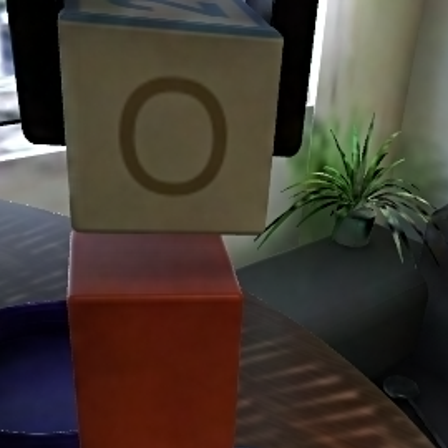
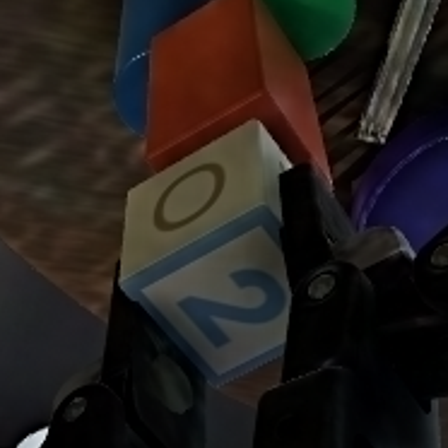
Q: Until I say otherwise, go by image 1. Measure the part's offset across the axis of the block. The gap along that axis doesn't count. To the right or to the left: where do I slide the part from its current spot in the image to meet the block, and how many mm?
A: To the left, 2.0 mm
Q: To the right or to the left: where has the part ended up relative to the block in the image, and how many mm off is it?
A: To the right, 2.0 mm
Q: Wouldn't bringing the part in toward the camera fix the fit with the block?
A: No
